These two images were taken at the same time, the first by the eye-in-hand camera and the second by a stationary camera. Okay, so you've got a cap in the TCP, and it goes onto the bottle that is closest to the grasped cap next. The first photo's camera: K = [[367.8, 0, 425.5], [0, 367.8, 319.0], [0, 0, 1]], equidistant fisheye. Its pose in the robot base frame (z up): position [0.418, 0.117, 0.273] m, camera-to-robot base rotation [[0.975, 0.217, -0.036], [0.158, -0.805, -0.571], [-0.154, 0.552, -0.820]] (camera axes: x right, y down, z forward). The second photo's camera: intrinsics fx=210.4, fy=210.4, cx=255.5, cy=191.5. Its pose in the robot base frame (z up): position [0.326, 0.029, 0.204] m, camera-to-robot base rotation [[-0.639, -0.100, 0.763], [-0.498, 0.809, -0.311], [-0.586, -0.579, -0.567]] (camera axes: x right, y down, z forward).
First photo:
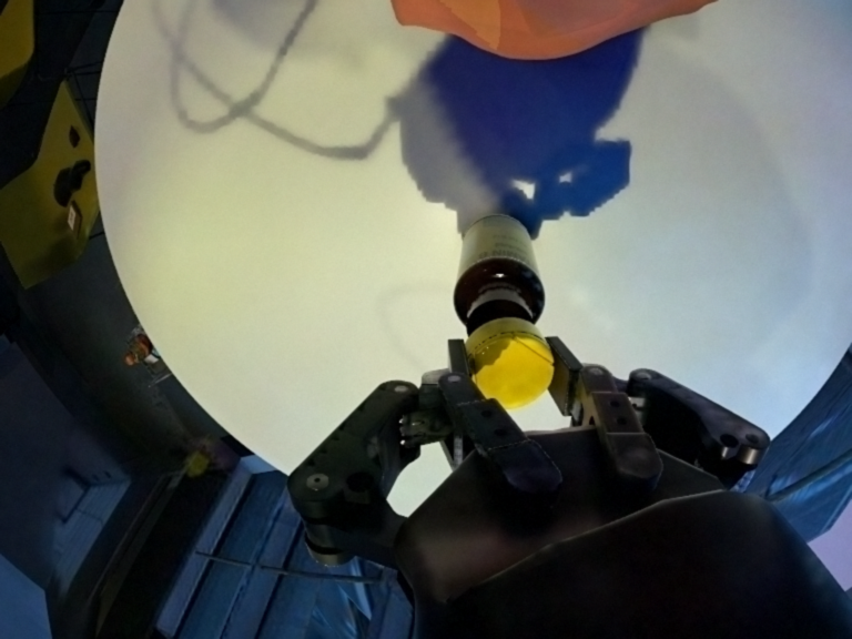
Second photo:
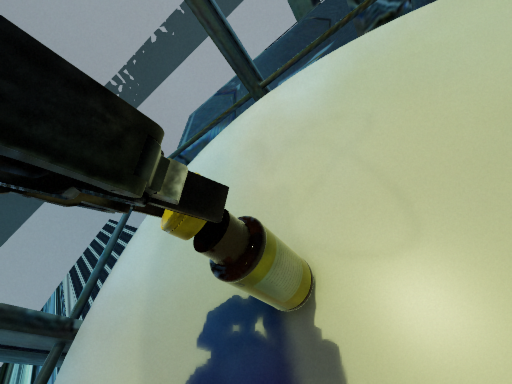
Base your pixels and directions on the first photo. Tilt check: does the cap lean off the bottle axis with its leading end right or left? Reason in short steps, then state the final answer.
Leading end at (504, 354)
10 mm back along its center line: (508, 367)
If it were straight, that would be at (504, 368)
The difference has a component of 4.0 px right
At about 2.28 px/mm, that's 4.0 / 2.28 = 1.8 mm
Its tail end leans asin(1.8 / 10) = 10° that way, so its leading end points left
So: left
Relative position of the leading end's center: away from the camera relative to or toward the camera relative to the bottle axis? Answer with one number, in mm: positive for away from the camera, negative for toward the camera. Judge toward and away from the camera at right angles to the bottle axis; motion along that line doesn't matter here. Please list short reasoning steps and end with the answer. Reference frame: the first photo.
The first photo: leading end at (504, 354), bottle at (499, 328)
The second photo: leading end at (200, 211), bottle at (210, 229)
Let g be the gap along the axis, d the offset away from the first photo's camera, and s the offset to the right in the first photo
s ≈ 1.7 mm
In the first photo it looks 11.8 mm out along the axis: 0.57 g + 0.82 d - 0.01 s = 11.8
In the second photo it looks 12.0 mm out along the axis: 0.85 g + 0.19 d + 0.49 s = 12.0
Solving: g = 11.7 mm, d = 6.2 mm
So: +6.2
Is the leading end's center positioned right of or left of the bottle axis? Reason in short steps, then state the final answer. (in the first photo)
Leading end at (504, 354), bottle at (499, 328)
Gap along the axis ≈ 11.8 mm
Pushed straight on, it lands at (503, 338)
Its miss has a component of 3.6 px right
Scale that way ≈ 2.08 px/mm
Offset = 3.6 / 2.08 = 1.7 mm
So: right
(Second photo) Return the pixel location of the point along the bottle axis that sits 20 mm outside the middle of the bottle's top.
(187, 213)
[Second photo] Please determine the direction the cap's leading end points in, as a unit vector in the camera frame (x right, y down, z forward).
[0.72, 0.53, 0.46]
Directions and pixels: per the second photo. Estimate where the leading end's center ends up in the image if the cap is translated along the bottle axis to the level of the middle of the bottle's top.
(213, 221)
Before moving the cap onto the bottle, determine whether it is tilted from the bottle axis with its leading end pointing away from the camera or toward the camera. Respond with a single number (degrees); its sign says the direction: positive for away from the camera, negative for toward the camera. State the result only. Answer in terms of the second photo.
-9
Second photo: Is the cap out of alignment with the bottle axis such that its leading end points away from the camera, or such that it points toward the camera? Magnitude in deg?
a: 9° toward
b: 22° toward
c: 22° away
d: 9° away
a
